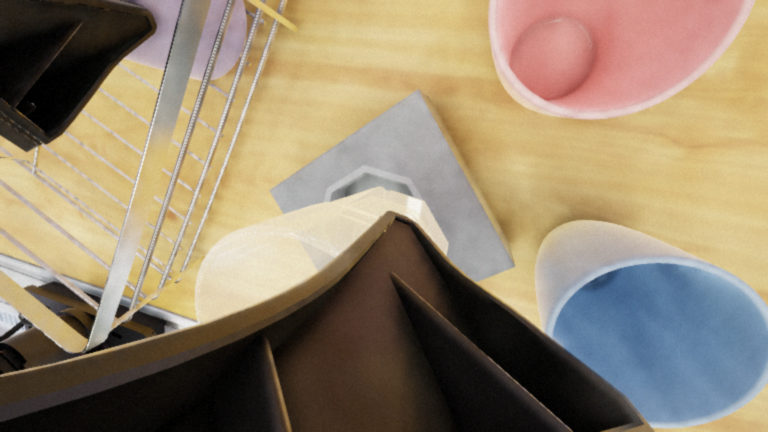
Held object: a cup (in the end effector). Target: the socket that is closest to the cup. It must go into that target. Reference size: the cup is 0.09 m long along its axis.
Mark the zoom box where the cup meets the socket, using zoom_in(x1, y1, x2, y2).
zoom_in(210, 70, 510, 370)
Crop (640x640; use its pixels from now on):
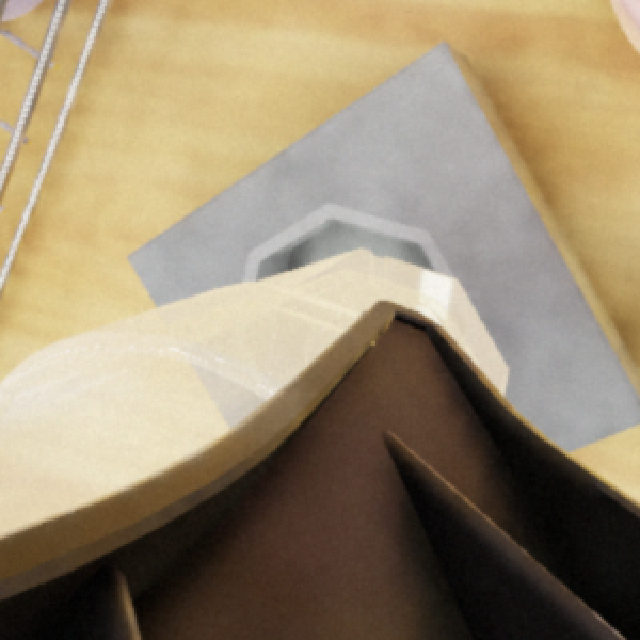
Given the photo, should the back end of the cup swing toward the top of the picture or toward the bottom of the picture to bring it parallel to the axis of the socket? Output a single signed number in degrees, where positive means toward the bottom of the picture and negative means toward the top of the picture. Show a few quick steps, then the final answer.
Leading end at [382, 371]
10 mm back along its center line: [369, 386]
If it were straight, that would be at [372, 384]
The difference has a component of 2.5 px toward the bottom of the picture
At about 3.73 px/mm, that's 2.5 / 3.73 = 0.7 mm
Its back end leans asin(0.7 / 10) = 4° that way, so its leading end points toward the top of the picture
So: -4
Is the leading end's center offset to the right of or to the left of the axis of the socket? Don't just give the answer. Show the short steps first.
Leading end at [382, 371], socket at [349, 335]
Gap along the axis ≈ 33.7 mm
Pushed straight in, it lands at [411, 336]
Its miss has a component of 61.9 px right
Scale that way ≈ 3.07 px/mm
Offset = 61.9 / 3.07 = 20.2 mm
So: right
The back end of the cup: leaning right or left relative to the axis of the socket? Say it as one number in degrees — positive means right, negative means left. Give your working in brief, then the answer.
Leading end at [382, 371]
10 mm back along its center line: [369, 386]
If it were straight, that would be at [372, 384]
The difference has a component of 3.1 px left
At about 3.82 px/mm, that's 3.1 / 3.82 = 0.8 mm
Its back end leans asin(0.8 / 10) = 5° that way, so its leading end points right
So: -5
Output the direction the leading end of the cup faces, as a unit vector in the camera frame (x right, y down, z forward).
[0.35, -0.30, 0.89]
